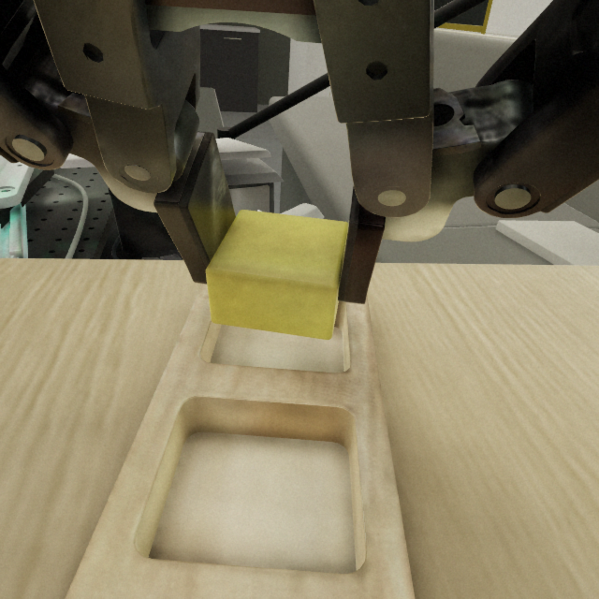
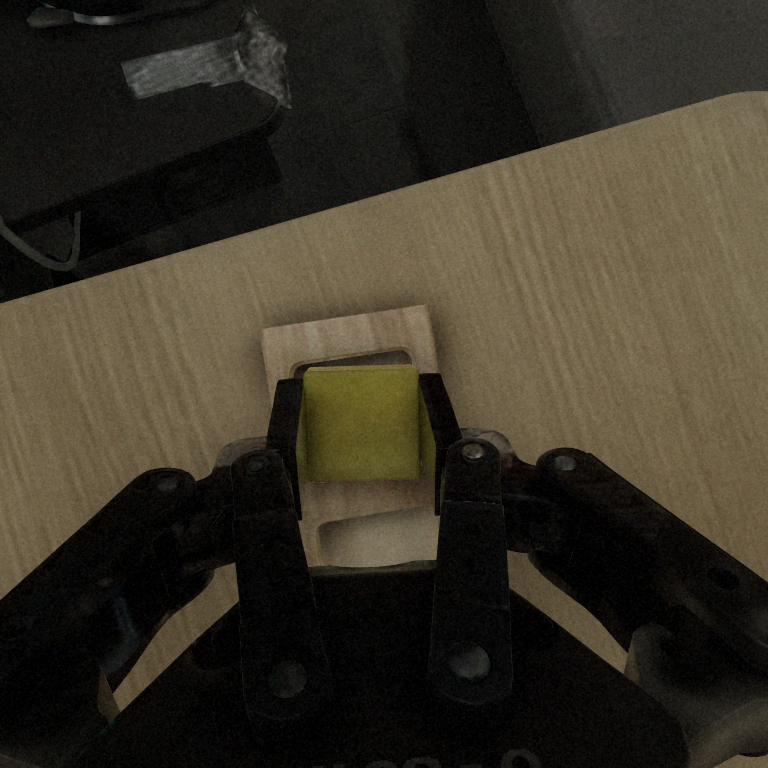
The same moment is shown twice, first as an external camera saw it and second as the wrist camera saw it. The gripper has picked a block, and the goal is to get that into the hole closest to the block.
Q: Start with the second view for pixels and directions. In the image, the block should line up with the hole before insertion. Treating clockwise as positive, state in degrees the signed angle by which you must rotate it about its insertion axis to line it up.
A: -6.9°
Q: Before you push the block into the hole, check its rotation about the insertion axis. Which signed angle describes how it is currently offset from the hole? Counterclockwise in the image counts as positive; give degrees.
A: -6.9°
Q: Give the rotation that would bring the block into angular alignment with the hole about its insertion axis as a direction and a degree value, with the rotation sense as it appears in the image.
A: anticlockwise 6.9 deg
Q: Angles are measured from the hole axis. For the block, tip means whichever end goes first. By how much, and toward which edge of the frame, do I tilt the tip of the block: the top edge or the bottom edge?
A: 8.1° toward the bottom edge
